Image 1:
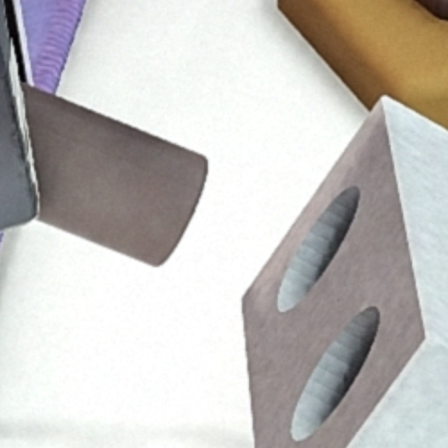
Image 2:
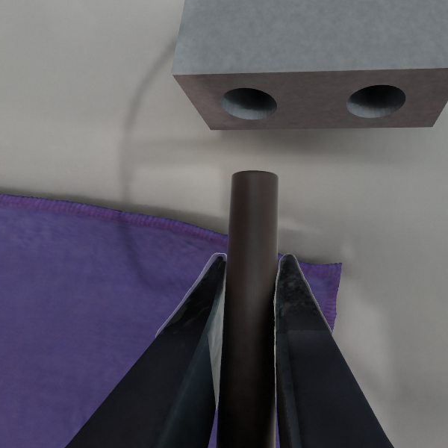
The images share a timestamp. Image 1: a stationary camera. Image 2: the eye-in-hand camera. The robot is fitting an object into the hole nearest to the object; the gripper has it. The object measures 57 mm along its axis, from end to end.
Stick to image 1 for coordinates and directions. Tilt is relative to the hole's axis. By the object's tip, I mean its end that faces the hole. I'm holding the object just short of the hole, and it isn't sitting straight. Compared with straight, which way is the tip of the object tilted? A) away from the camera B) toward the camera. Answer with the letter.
B

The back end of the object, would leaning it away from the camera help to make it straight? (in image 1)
No

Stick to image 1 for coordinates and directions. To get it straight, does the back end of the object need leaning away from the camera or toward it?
Toward the camera

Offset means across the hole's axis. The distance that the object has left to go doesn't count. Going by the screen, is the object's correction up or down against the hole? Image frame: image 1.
The correction is up on the screen.

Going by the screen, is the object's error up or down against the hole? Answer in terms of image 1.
The error is down on the screen.

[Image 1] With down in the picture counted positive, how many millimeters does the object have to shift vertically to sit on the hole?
-4.3 mm

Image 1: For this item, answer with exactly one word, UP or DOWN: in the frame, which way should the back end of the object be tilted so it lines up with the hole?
UP
